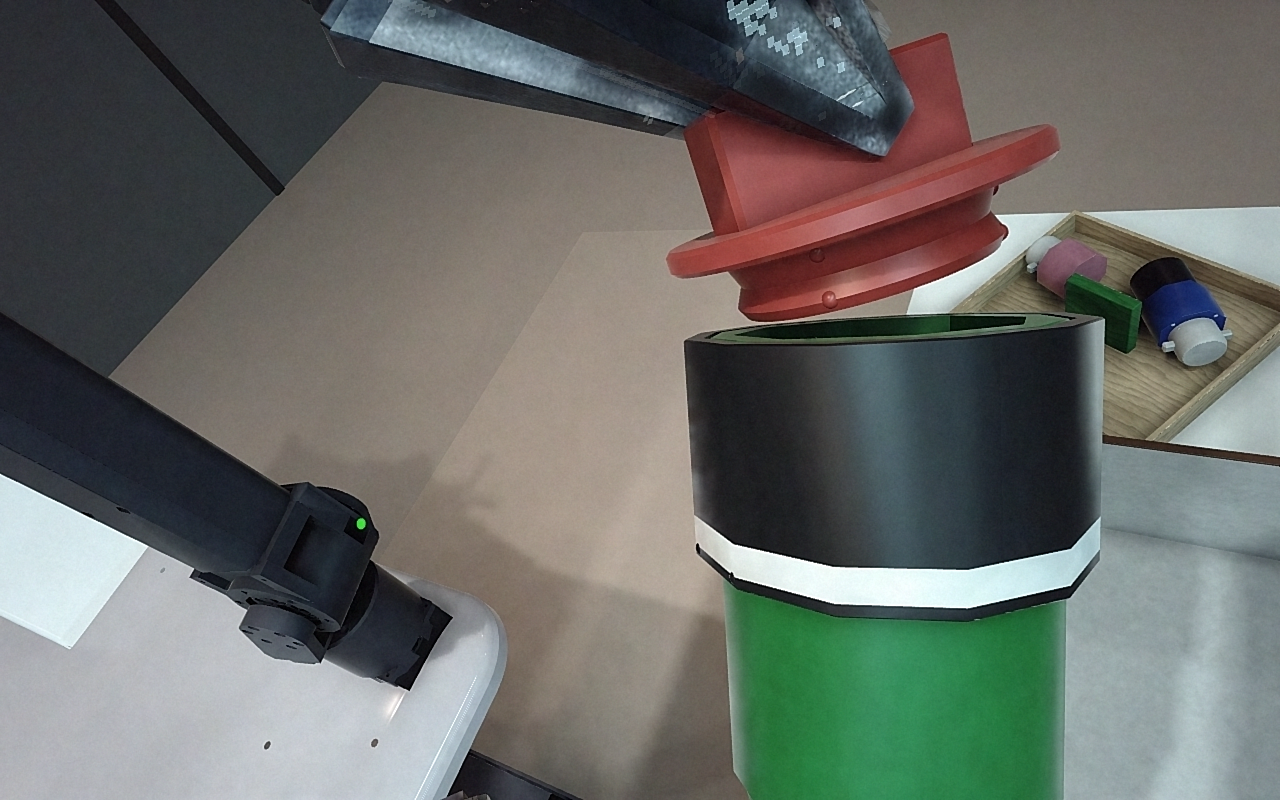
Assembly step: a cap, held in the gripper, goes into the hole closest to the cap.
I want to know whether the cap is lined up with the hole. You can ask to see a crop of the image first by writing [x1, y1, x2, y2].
[620, 0, 1200, 580]
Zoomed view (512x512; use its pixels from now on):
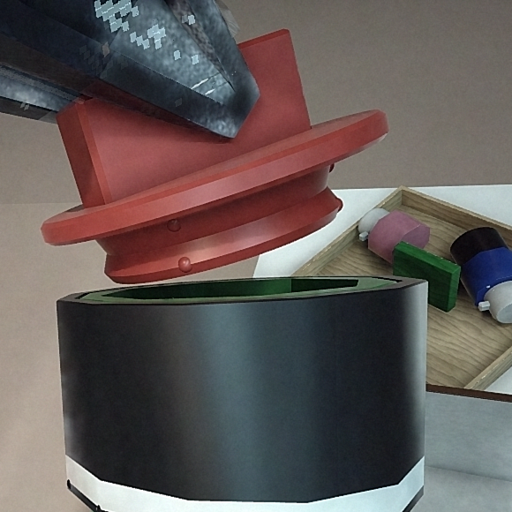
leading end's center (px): (217, 246)
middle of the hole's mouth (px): (226, 287)
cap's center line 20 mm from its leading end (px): (187, 134)
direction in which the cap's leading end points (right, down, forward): [0.33, 0.92, 0.22]
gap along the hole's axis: 7.6 mm
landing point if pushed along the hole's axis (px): (218, 288)
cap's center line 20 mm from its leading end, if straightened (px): (214, 130)

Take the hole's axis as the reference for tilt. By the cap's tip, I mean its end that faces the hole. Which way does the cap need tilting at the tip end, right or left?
Left

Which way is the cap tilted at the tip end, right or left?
Right

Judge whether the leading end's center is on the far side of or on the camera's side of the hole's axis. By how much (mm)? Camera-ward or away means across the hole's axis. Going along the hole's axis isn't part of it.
Hard to tell from this view: probably between 11.0 mm to the camera's side and 2.0 mm to the far side. I'd look again from closer, or from another side.

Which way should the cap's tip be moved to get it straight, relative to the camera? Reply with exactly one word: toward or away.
toward
